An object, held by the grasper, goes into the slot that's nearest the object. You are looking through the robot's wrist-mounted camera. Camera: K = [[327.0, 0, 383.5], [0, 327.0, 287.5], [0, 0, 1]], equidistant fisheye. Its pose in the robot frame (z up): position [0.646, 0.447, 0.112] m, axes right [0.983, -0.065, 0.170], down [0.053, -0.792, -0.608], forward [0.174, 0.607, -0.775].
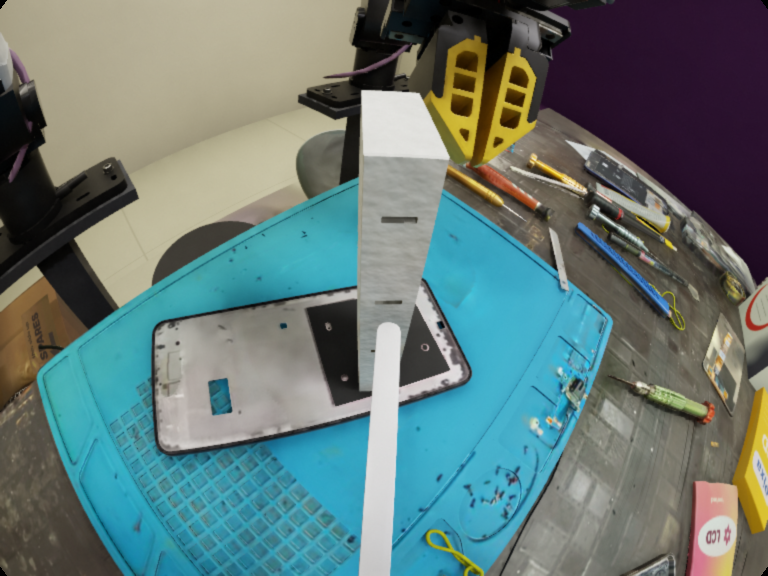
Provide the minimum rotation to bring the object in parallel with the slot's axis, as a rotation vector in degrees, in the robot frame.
[-3, 0, 6]
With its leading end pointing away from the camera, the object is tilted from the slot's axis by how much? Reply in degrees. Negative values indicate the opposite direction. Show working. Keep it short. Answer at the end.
If it were straight, the object would be seen about 59° from end-on
It's seen about 60° from end-on
Its back end leans 60 - 59 = 1° further from the camera, so its leading end points nearer to the camera
=> -1
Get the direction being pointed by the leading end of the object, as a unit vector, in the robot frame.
[0.11, 0.99, 0.05]
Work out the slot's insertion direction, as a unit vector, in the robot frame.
[0.00, 1.00, 0.00]
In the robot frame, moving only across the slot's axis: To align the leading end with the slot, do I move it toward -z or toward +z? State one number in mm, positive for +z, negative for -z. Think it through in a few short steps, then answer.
Move to the right ≈ 0.3 mm, along [0.97, 0.00, 0.23]
Move further from the camera ≈ -3.8 mm, along [0.23, 0.00, -0.97]
z: 0.3 × 0.23 + -3.8 × -0.97 = 3.8 mm
=> 3.8
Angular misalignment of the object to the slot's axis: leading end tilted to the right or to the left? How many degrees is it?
Right, 7°
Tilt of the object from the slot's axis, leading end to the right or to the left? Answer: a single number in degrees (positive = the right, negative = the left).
7
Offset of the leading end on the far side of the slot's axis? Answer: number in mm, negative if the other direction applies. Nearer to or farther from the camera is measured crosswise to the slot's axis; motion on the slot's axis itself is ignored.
3.8
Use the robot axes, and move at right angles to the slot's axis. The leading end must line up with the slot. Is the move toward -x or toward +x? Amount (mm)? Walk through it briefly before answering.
Move to the right ≈ 0.3 mm, along [0.97, 0.00, 0.23]
Move further from the camera ≈ -3.8 mm, along [0.23, 0.00, -0.97]
x: 0.3 × 0.97 + -3.8 × 0.23 = -0.6 mm
=> -x, 0.6 mm
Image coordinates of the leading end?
(389, 322)
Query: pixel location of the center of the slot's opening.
(388, 302)
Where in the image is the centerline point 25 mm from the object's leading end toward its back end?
(384, 407)
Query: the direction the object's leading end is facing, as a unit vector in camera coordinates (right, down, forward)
[0.05, -0.81, 0.58]
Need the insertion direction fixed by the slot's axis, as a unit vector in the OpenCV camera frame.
[-0.06, -0.79, 0.61]
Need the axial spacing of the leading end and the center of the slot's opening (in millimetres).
4.5 mm
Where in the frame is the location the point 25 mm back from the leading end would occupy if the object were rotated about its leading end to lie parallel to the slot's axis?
(396, 407)
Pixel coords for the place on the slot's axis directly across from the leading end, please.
(389, 315)
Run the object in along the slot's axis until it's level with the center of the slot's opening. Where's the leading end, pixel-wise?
(388, 309)
